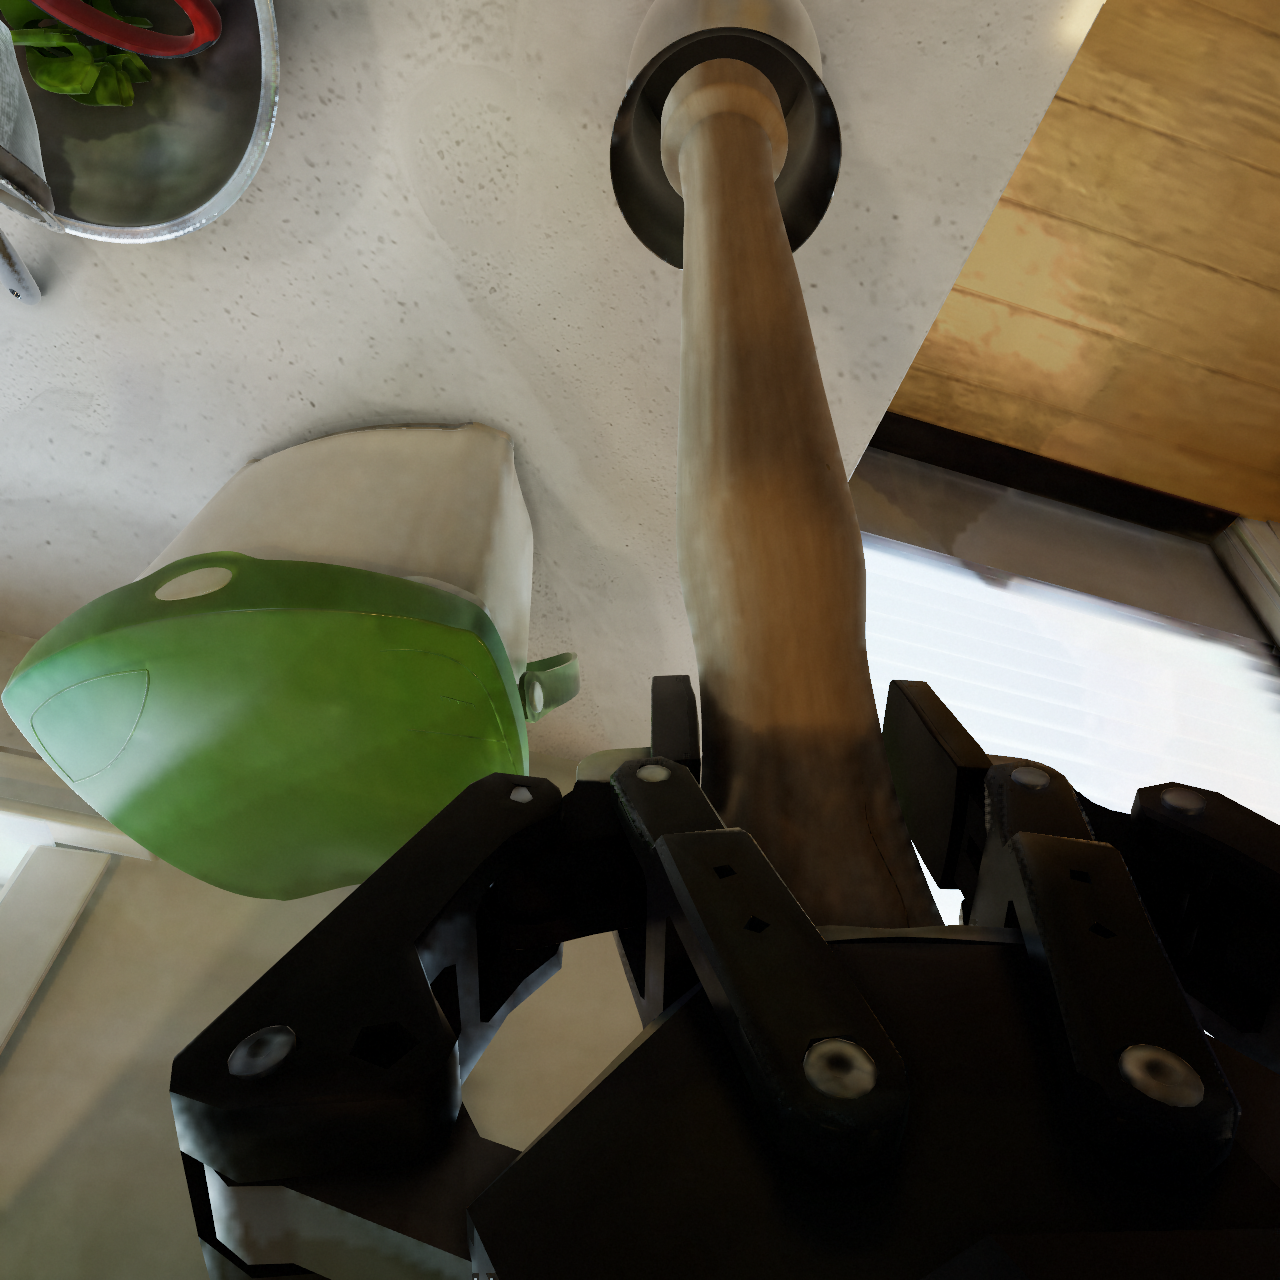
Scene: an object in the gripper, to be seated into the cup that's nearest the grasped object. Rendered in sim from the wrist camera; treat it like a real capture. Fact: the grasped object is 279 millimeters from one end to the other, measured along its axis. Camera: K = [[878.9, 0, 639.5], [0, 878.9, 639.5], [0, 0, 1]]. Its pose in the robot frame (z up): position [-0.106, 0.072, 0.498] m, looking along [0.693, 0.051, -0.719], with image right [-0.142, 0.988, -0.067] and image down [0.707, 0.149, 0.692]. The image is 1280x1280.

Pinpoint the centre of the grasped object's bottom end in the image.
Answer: [720, 122]

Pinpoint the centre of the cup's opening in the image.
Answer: [725, 162]

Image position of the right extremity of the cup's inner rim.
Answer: [838, 165]

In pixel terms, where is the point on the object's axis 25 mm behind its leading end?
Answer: [724, 161]

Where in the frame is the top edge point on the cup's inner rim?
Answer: [733, 27]

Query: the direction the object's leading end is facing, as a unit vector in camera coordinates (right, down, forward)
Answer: [0.00, -0.82, 0.57]

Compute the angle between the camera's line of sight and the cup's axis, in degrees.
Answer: 15.4

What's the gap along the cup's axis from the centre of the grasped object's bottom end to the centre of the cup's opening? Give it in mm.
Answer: 10 mm

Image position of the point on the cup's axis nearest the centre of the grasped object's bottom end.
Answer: [725, 171]

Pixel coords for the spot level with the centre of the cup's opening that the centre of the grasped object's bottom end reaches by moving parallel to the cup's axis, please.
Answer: [720, 113]

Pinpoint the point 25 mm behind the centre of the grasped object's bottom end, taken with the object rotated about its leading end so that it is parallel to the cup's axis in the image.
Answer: [720, 143]

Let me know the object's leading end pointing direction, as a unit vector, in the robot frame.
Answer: [-0.19, -0.09, -0.98]

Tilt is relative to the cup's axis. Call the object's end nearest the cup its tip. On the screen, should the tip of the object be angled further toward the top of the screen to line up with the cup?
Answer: No

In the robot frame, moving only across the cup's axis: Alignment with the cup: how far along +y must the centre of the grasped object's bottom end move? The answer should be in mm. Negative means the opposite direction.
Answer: +5

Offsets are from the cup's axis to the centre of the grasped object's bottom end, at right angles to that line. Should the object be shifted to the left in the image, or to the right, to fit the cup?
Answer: It should be shifted to the right.

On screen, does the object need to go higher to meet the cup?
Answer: No

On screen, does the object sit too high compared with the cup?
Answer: Yes

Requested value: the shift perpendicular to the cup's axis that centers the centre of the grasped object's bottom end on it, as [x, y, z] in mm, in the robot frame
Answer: [14.5, 4.6, 0.0]

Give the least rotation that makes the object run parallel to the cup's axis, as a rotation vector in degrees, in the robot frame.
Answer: [5, -11, 0]

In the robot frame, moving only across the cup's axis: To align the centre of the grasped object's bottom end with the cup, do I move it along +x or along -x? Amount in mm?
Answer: 14 mm +x

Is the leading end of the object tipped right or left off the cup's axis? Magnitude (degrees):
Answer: 3.7° left

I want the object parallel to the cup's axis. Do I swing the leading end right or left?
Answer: right

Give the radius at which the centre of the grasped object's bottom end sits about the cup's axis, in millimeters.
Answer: 15
